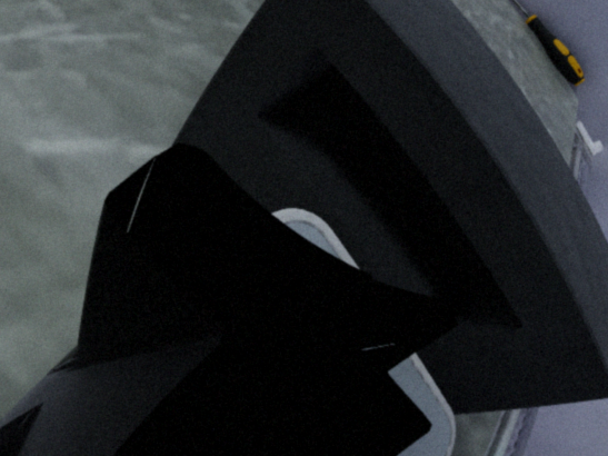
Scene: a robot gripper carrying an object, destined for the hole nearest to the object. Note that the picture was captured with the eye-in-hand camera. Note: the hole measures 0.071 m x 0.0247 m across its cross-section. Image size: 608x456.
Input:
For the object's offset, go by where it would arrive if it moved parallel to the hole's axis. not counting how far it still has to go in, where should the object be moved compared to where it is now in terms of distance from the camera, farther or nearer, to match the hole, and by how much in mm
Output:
nearer, 17 mm
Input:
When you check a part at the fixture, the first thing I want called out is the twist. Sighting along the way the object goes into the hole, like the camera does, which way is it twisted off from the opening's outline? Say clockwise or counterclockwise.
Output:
clockwise
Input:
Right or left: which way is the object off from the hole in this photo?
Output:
It's off to the right.
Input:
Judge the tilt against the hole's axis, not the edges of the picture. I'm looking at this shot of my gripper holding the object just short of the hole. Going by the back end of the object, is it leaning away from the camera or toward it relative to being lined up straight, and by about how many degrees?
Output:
Away from the camera, 7°
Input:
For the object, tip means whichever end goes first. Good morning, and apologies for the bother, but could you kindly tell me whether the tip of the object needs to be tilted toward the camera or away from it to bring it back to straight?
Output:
Away
